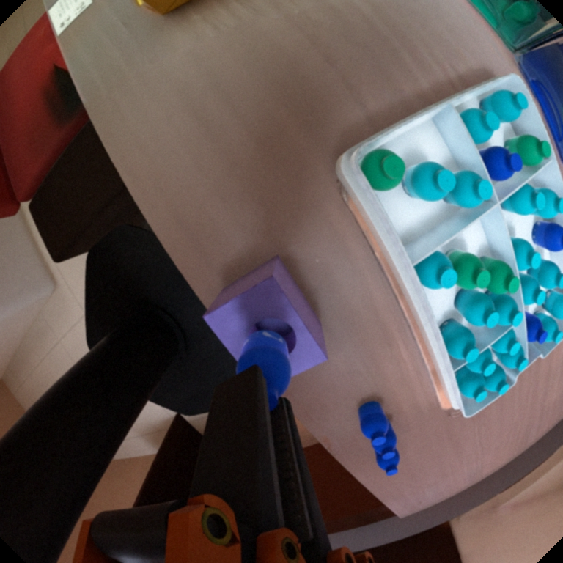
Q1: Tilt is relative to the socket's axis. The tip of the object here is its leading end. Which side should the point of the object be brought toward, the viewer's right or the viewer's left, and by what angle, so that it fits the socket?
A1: The viewer's right, 4°
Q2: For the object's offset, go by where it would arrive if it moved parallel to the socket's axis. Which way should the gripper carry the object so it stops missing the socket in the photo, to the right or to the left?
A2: It should carry it to the right.
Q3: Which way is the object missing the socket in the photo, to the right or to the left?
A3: It's missing it to the left.
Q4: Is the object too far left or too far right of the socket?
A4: left
